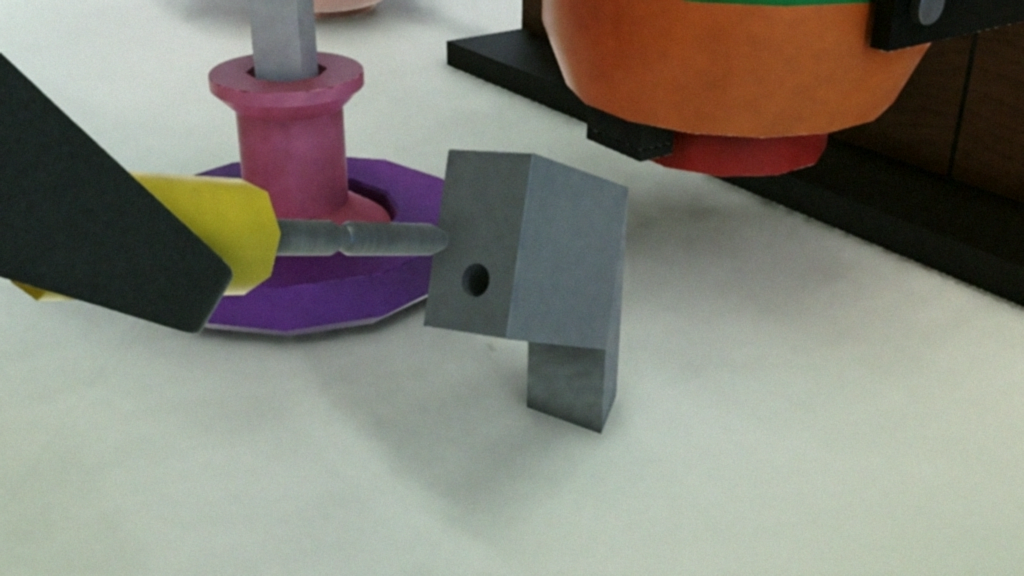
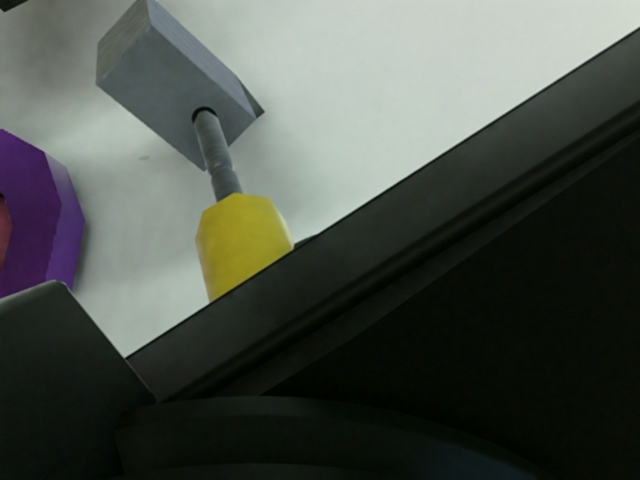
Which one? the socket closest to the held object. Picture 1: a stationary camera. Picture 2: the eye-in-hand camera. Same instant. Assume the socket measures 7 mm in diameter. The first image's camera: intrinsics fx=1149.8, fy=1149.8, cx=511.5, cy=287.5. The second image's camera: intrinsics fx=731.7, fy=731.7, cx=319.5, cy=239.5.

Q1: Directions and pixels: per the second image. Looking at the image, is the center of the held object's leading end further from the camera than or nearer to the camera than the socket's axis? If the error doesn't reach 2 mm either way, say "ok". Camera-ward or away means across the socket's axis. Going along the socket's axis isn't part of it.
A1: nearer
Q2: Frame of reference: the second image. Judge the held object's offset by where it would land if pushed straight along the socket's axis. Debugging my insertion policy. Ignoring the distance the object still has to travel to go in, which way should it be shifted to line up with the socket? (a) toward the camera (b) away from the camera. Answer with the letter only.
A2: b
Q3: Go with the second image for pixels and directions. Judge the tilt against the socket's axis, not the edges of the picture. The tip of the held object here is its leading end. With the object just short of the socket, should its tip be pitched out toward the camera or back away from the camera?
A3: Back away from the camera
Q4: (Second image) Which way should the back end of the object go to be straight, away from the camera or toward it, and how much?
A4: Toward the camera, 8 degrees.
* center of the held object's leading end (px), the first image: [443, 239]
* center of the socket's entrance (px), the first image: [475, 280]
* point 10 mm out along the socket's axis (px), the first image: [446, 275]
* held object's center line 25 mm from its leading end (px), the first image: [347, 238]
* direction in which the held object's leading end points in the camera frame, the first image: [0.62, -0.02, 0.79]
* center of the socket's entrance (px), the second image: [204, 118]
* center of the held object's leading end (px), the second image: [204, 116]
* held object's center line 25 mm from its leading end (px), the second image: [221, 169]
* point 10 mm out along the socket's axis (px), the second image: [208, 132]
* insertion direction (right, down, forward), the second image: [-0.24, -0.49, 0.84]
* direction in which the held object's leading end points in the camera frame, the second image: [-0.27, -0.60, 0.75]
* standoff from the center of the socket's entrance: 18 mm
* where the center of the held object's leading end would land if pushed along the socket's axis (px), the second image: [196, 93]
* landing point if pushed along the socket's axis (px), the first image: [495, 251]
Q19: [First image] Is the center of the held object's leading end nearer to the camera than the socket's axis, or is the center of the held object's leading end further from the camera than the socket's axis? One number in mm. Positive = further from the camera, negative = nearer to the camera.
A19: -4
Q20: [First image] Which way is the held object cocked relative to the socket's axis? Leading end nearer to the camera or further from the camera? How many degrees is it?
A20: 4 degrees nearer
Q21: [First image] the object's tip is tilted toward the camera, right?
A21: yes
